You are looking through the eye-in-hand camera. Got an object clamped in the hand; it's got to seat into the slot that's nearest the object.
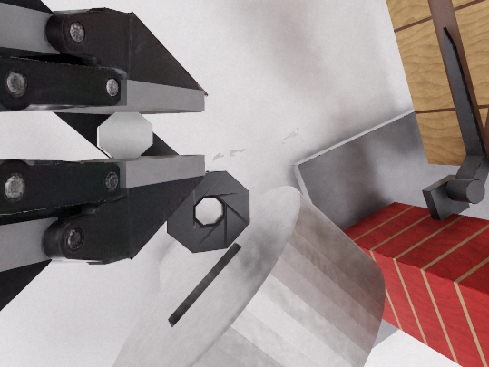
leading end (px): [237, 234]
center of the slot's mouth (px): [205, 282]
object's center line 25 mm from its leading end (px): [180, 186]
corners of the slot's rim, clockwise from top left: [235, 242], [242, 246], [172, 328], [167, 319]
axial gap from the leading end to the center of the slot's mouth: 4 mm
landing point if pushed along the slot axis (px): [244, 241]
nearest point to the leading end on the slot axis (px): [197, 276]

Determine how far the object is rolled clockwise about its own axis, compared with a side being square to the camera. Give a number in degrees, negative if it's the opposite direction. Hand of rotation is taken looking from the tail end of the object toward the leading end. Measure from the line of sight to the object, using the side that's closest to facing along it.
-2.7

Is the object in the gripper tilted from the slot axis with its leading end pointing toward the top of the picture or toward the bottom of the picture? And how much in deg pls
0.4° down

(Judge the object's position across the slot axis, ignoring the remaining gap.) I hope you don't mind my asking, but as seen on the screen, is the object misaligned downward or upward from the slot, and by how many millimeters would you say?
Upward, 18 mm

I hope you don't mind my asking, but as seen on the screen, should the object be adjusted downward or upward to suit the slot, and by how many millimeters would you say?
Downward, 18 mm

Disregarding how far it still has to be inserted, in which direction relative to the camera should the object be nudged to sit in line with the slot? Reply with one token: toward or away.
away

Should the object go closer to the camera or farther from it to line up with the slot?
Farther
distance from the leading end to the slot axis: 18 mm
